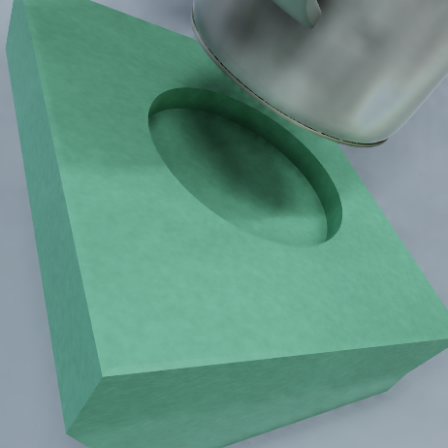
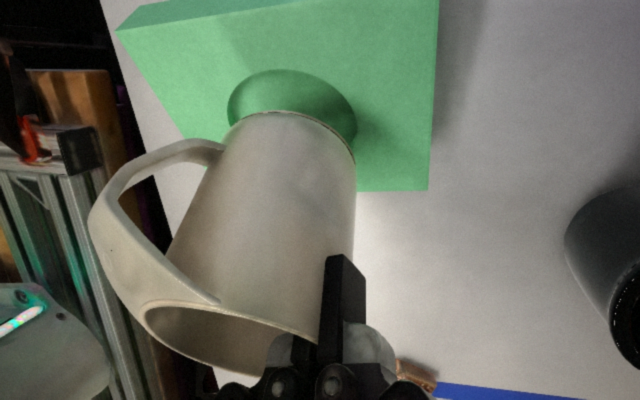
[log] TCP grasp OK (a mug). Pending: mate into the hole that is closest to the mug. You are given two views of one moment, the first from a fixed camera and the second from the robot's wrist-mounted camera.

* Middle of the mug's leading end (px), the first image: [295, 72]
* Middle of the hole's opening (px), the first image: [253, 160]
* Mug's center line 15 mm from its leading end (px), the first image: [321, 28]
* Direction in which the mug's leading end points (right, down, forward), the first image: [-0.45, 0.60, 0.66]
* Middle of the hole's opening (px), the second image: [292, 128]
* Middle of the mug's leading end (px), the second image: [289, 165]
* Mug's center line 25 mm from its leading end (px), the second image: [280, 198]
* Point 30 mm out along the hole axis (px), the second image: [282, 162]
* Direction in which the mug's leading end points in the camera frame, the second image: [0.13, -0.77, 0.63]
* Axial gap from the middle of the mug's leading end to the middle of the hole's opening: 34 mm
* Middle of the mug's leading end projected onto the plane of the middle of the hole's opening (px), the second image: [299, 126]
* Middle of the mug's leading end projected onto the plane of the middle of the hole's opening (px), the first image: [245, 150]
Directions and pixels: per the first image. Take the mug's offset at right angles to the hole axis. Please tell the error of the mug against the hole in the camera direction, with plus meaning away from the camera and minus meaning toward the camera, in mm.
+3 mm
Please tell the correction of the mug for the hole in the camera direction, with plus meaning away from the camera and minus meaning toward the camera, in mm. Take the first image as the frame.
-3 mm
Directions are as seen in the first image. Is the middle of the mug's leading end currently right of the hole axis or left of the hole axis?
Left
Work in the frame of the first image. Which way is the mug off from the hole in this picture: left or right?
left
